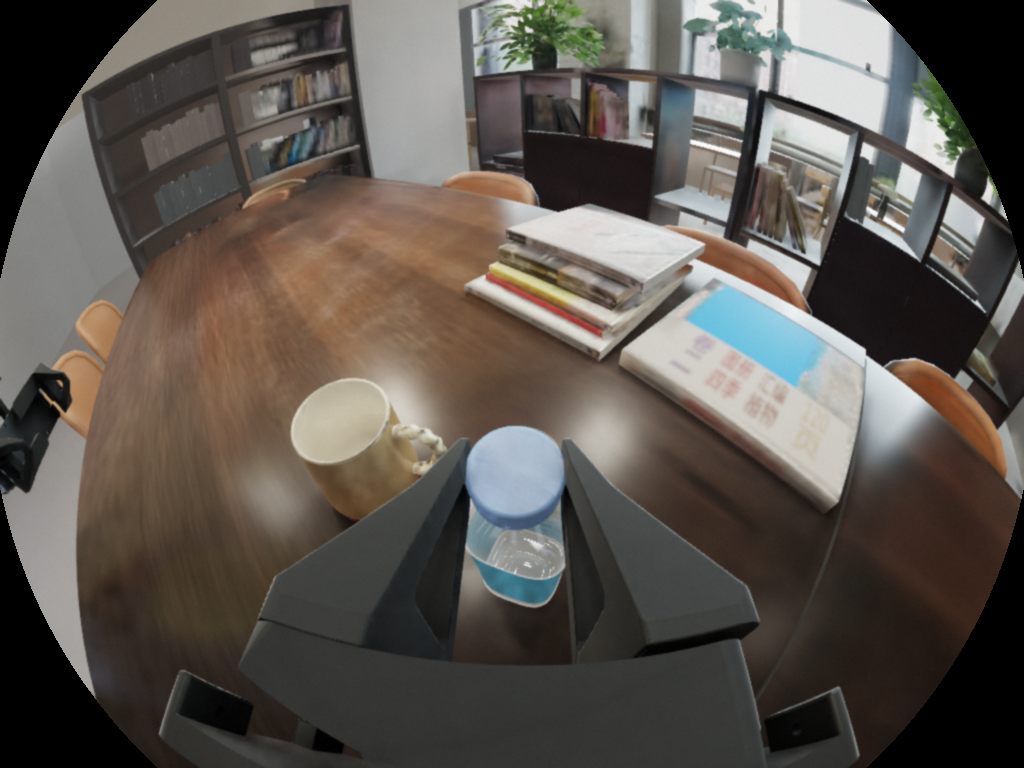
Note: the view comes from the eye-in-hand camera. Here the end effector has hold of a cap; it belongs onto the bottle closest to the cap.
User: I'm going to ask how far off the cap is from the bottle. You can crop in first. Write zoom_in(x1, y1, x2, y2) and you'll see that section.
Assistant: zoom_in(400, 370, 630, 600)
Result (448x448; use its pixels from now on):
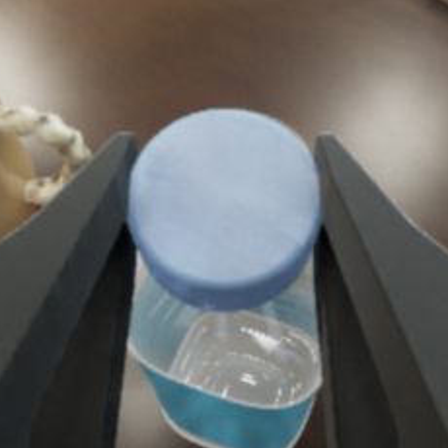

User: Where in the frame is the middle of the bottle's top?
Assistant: (241, 165)

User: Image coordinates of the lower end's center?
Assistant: (225, 225)

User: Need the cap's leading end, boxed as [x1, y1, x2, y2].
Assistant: [136, 144, 315, 312]

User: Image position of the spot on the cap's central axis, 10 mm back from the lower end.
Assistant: (224, 206)

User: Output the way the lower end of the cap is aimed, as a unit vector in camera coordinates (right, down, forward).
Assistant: [0.02, 0.56, 0.83]

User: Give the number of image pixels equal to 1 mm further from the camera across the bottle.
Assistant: 4.4

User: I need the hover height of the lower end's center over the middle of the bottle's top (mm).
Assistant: 3

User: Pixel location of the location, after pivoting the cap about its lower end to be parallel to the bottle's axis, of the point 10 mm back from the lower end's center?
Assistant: (224, 195)

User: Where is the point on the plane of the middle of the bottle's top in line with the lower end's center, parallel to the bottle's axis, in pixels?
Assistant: (225, 233)

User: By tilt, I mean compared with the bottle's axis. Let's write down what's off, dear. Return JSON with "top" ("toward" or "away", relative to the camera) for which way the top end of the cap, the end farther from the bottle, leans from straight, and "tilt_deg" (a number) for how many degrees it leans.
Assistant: {"top": "toward", "tilt_deg": 11}

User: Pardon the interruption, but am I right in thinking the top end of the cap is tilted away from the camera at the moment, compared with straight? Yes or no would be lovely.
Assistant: No

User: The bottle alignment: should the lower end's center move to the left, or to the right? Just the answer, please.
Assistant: Right

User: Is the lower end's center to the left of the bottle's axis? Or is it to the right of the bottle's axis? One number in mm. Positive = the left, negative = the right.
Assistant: +3

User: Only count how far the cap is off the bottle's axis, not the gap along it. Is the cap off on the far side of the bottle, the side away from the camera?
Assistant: No

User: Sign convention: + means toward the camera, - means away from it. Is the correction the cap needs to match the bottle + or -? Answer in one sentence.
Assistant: The correction is -.
